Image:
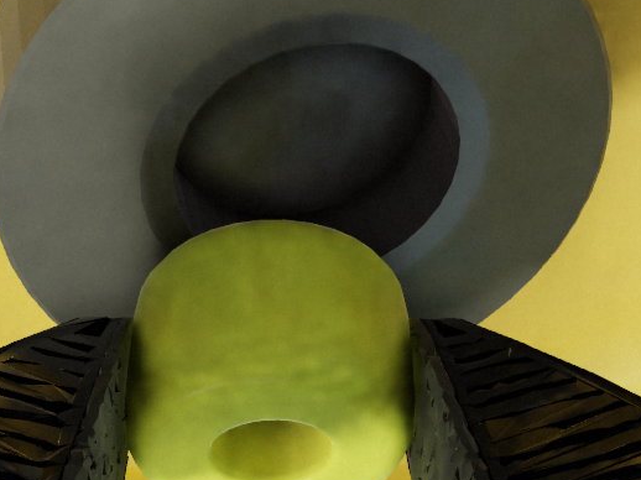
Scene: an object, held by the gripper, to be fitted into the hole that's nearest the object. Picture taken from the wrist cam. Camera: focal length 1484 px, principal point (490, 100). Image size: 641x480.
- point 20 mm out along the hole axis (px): (364, 290)
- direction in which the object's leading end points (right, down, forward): [-0.10, -0.71, 0.69]
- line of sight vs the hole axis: 38.2°
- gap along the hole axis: 6 mm
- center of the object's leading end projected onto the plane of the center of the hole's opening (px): (262, 260)
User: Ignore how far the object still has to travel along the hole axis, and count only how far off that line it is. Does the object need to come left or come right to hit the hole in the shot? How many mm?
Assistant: Right, 9 mm
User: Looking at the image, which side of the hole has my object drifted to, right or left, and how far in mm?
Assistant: Left, 9 mm
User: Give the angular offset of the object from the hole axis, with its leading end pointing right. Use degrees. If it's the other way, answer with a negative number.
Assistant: 12.9
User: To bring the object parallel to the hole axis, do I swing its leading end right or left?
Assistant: left
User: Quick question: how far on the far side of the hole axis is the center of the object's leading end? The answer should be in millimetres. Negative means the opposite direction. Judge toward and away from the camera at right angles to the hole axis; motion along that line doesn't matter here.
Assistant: 10
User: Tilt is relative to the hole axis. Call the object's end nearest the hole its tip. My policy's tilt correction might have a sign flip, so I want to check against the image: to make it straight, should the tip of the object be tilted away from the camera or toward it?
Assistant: The tip should be tilted away from the camera.
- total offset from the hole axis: 13 mm
